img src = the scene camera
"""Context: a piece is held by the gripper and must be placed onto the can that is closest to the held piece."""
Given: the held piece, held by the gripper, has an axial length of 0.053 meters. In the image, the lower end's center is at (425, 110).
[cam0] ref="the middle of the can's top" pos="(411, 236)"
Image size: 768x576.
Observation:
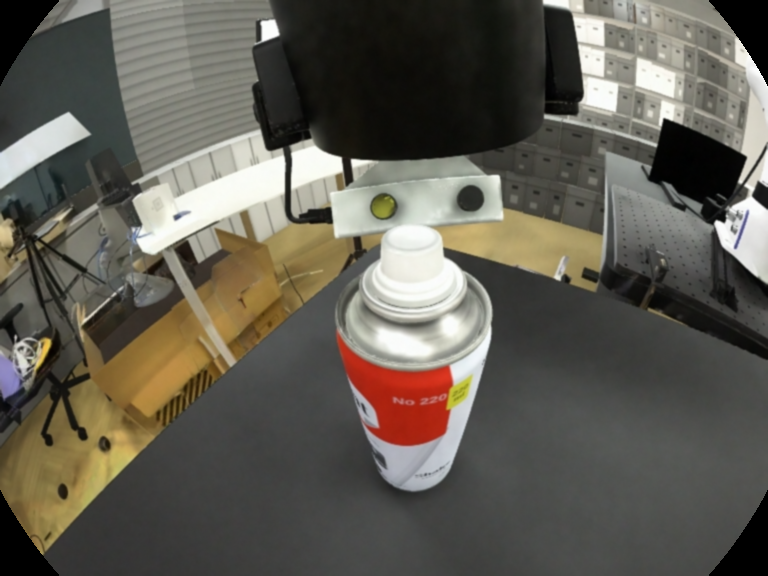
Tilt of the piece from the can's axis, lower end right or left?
Right
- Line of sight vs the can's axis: 61 deg
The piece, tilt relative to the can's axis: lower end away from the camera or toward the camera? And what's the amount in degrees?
13 deg away
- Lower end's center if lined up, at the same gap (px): (405, 111)
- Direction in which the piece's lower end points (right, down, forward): [0.18, 0.62, 0.76]
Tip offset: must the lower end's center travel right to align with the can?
No
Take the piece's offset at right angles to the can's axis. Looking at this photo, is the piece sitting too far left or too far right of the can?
It's sitting too far right.
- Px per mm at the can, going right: 3.7
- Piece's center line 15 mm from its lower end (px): (416, 48)
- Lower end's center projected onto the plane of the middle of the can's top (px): (428, 234)
